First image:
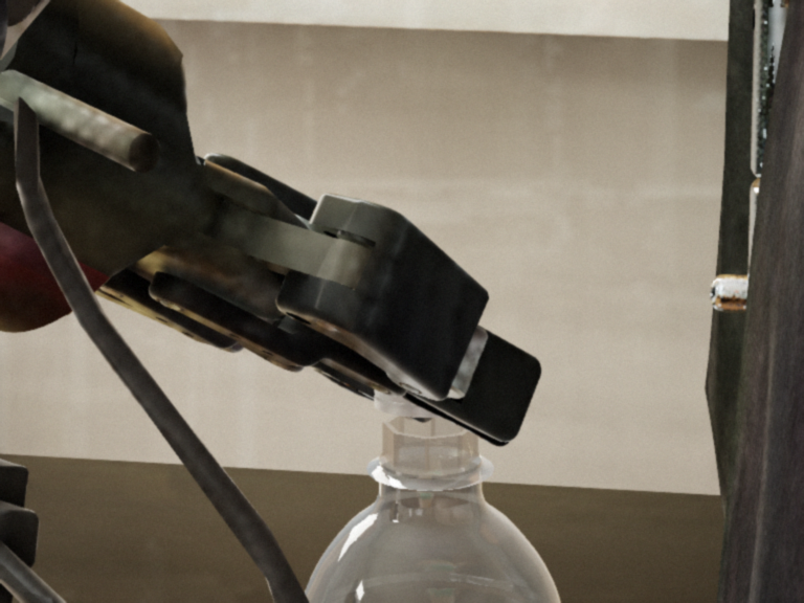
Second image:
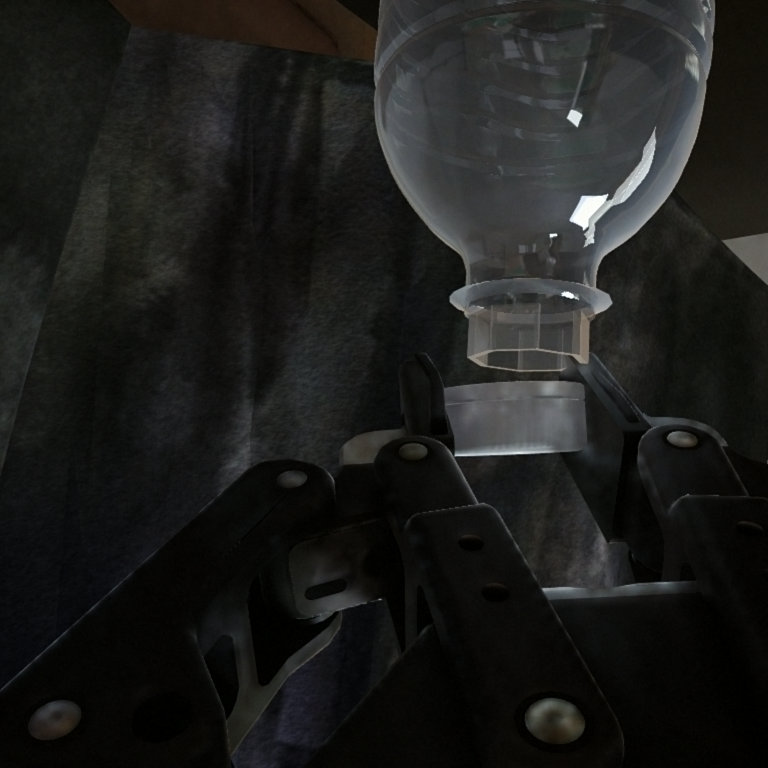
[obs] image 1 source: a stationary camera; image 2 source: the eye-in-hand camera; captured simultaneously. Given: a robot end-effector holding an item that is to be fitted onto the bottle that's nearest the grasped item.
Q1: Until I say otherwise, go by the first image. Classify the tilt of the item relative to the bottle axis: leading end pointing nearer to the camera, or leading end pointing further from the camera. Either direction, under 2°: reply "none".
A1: Nearer

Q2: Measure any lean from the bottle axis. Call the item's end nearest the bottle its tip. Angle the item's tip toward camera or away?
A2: away

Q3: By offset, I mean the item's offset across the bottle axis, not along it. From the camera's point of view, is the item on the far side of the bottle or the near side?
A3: The near side

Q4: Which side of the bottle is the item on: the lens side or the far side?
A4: the lens side

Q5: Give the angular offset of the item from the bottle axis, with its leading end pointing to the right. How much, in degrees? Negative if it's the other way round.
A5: 1
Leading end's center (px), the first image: [433, 405]
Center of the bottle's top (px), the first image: [430, 422]
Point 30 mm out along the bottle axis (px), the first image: [429, 305]
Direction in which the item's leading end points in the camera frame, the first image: [0.02, 0.98, 0.17]
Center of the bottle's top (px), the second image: [528, 361]
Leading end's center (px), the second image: [506, 389]
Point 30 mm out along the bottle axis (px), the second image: [522, 517]
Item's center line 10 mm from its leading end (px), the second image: [509, 441]
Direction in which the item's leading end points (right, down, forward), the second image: [-0.04, -0.99, 0.10]
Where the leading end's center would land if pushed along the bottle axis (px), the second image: [508, 357]
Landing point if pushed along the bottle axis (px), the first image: [433, 429]

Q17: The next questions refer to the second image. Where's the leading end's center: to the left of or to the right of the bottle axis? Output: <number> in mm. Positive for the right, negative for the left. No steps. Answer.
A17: -3.8

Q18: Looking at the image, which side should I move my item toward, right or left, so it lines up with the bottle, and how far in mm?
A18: Right, 3.8 mm
